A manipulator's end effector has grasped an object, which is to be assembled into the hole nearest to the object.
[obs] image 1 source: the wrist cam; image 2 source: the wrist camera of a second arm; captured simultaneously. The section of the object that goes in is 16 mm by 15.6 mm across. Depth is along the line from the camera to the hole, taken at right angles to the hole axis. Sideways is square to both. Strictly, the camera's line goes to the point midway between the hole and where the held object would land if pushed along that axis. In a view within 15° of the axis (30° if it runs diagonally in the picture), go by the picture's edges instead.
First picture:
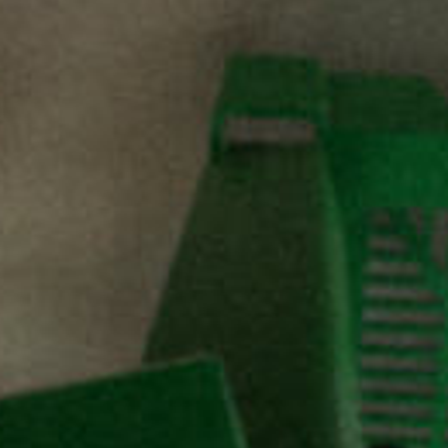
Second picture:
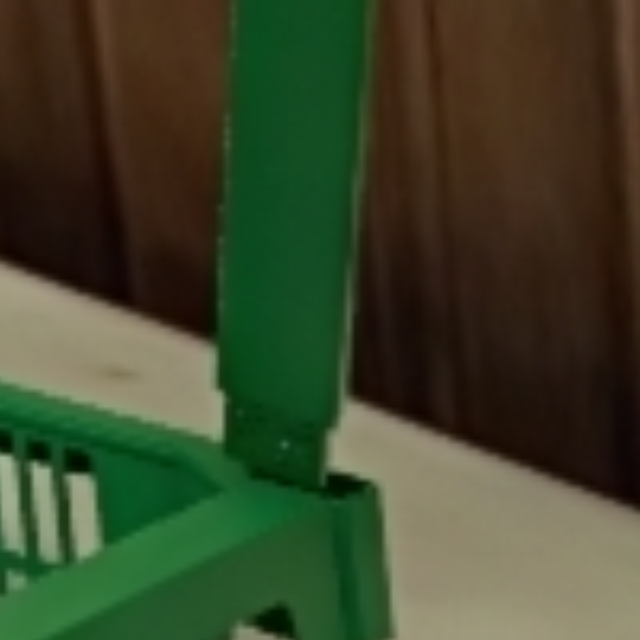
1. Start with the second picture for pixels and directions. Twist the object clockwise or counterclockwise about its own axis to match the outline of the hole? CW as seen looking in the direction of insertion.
clockwise
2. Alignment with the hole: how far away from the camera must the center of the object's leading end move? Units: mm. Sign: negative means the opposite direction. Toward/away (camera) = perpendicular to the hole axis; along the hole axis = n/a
0.2
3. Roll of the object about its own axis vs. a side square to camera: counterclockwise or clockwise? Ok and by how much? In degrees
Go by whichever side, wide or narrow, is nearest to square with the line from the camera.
Unclear from this view: probably between 15° clockwise and 15° counterclockwise. I'd look again from closer, or from another side.
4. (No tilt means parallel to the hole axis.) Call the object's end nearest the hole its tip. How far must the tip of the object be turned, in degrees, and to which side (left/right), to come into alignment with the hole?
10 degrees, right
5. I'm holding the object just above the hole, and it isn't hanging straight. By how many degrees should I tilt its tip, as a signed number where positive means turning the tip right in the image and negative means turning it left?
10°
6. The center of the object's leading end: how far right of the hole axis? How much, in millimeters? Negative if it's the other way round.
-4.9
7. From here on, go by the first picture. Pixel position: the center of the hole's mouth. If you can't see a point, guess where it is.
(266, 163)
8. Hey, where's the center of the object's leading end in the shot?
(277, 193)
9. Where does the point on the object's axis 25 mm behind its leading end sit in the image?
(273, 239)
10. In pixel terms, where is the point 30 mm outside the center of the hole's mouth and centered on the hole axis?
(258, 251)
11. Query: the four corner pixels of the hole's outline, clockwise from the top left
(219, 114), (318, 121), (312, 210), (215, 204)
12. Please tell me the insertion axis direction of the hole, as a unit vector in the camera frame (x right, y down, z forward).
[0.03, -0.32, 0.95]
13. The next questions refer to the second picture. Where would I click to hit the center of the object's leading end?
(276, 460)
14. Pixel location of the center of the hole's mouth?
(308, 478)
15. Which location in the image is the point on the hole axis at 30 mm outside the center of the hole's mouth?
(286, 288)
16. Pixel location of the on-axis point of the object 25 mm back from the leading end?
(285, 312)
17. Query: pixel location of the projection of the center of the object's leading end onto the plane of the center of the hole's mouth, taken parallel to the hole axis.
(277, 473)
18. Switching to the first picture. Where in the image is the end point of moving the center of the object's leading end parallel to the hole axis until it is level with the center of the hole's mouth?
(277, 188)
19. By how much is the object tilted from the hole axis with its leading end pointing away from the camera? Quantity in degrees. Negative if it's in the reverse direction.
11
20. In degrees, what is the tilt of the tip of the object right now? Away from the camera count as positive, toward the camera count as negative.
+11°
